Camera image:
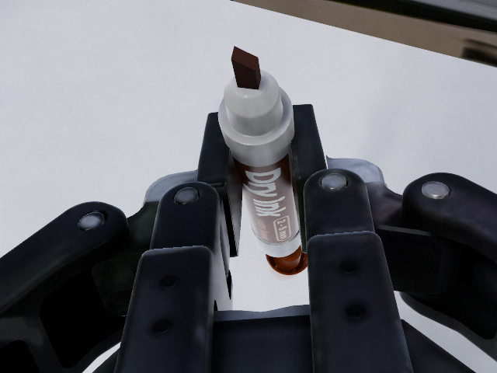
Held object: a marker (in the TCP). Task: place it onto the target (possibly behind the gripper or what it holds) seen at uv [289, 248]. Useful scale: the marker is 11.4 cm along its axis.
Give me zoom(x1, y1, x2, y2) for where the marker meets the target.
zoom(230, 180, 330, 280)
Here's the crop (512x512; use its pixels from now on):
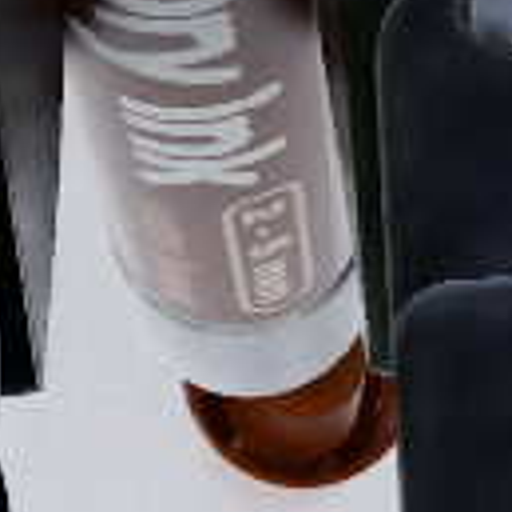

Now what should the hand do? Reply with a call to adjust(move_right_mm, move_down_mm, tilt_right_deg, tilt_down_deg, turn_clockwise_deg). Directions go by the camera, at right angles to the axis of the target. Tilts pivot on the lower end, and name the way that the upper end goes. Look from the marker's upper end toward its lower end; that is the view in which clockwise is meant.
adjust(4.1, 5.0, 7, 3, 0)

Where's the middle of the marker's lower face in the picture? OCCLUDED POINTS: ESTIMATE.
(250, 279)

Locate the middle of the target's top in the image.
(306, 352)

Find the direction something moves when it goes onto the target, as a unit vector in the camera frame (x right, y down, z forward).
[-0.01, 0.32, 0.95]

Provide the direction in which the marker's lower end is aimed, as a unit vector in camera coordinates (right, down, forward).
[0.11, 0.38, 0.92]

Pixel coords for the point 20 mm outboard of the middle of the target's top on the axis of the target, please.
(328, 285)

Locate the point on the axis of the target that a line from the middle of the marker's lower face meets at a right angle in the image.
(307, 347)

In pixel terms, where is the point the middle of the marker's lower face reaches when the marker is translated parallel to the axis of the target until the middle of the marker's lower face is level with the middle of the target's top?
(249, 284)

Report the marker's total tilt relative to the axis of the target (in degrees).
7.3
